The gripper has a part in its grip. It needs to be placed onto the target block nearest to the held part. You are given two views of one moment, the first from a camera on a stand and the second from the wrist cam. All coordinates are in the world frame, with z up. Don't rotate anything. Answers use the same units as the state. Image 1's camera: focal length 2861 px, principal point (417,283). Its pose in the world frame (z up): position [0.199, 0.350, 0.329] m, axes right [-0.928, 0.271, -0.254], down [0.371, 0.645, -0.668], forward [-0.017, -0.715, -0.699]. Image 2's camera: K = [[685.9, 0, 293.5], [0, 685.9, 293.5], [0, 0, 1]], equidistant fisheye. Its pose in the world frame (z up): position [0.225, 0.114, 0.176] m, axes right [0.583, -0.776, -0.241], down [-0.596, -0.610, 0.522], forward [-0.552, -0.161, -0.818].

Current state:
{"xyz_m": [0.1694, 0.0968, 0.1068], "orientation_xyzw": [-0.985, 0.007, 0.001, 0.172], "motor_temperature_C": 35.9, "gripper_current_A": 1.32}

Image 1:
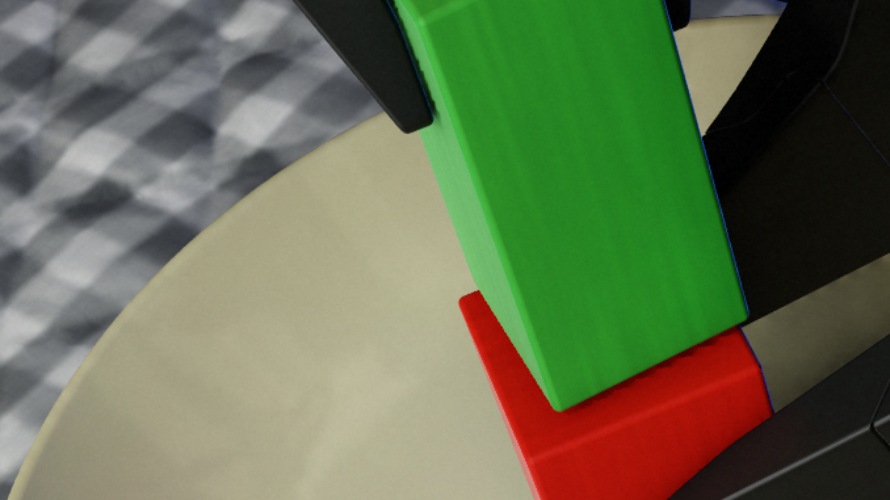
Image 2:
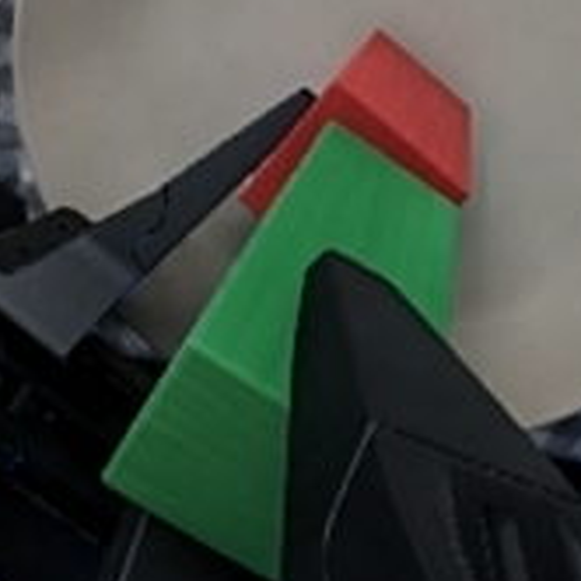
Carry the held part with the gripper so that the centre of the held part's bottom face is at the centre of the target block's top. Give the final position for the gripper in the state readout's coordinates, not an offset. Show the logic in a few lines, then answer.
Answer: Now at [0.1694, 0.0968, 0.1068]
Move by [0.0021, 0.0033, -0.0012]
x: 0.1694 + 0.0021 = 0.1715
y: 0.0968 + 0.0033 = 0.1001
z: 0.1068 - 0.0012 = 0.1056
=> [0.1715, 0.1001, 0.1056]
